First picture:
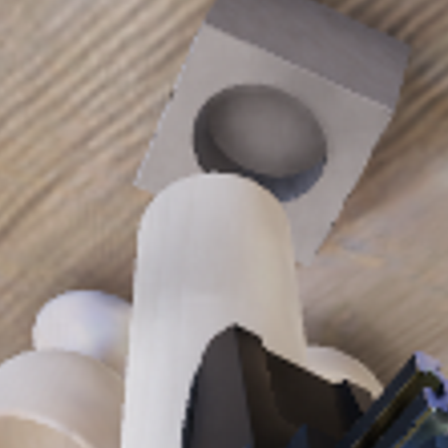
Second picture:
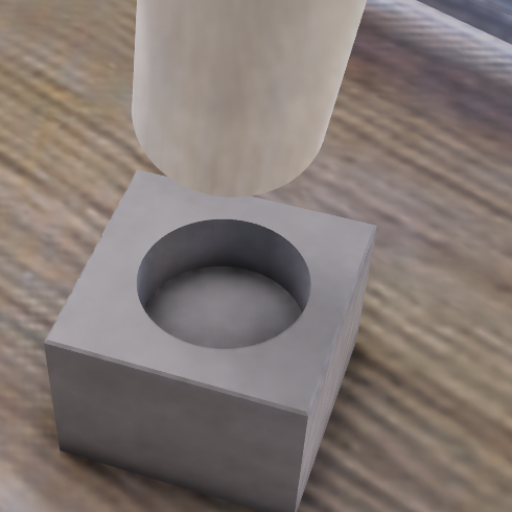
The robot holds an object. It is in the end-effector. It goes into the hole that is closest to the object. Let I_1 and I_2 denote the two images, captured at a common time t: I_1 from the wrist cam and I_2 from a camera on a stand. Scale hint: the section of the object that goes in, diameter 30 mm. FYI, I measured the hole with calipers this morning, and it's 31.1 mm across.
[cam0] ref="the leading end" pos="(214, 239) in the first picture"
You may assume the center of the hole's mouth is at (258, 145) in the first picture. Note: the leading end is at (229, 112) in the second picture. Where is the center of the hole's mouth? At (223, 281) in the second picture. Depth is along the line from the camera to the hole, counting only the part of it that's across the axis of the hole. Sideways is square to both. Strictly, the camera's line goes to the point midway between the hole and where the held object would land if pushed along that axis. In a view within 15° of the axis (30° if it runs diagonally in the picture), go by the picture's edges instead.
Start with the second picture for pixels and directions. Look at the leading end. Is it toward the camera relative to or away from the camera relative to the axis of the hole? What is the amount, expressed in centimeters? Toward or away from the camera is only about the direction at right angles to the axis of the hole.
Away, 0.03 cm

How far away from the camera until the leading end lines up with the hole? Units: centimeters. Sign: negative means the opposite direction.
-0.03

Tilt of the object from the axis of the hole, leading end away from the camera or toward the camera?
Away

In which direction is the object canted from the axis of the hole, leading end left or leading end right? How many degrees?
Left, 5°

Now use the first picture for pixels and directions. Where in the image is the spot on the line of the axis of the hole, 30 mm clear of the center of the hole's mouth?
(226, 217)

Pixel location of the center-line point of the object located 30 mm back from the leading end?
(217, 326)

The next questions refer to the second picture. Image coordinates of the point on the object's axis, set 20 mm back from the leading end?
(244, 28)

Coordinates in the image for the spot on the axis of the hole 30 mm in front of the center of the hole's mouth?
(228, 154)

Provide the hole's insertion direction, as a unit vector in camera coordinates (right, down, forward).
[0.05, 0.59, 0.80]

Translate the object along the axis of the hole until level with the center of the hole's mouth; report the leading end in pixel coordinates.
(223, 279)

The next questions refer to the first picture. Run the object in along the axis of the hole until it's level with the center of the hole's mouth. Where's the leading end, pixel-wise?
(257, 145)
